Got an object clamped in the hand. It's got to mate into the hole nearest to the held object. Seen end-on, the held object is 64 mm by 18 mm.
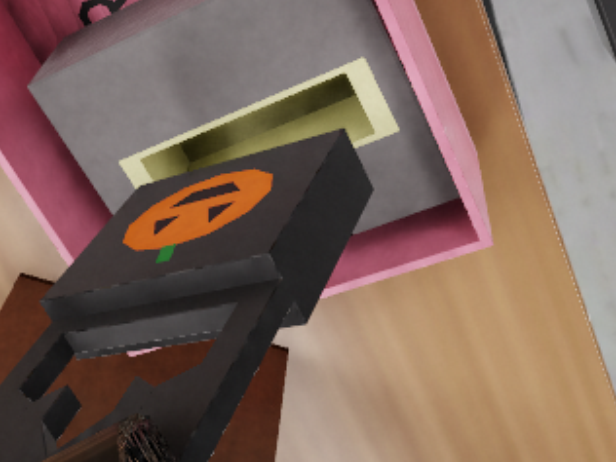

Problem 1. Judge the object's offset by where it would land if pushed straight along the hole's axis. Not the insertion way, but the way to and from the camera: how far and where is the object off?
5 mm too close to the camera
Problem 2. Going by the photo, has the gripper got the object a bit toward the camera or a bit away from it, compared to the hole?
A bit toward the camera, 5 mm.
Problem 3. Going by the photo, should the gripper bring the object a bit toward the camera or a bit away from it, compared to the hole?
A bit away from the camera, 5 mm.
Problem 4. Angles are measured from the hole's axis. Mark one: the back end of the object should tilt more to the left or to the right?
right
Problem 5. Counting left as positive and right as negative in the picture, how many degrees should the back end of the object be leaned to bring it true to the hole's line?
-14°
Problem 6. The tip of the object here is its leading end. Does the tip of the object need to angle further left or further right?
Further left
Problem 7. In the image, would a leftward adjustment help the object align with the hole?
Yes
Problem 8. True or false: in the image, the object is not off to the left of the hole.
True
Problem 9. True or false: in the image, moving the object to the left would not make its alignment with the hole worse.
True
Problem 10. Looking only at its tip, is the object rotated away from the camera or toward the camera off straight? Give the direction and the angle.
Toward the camera, 6°
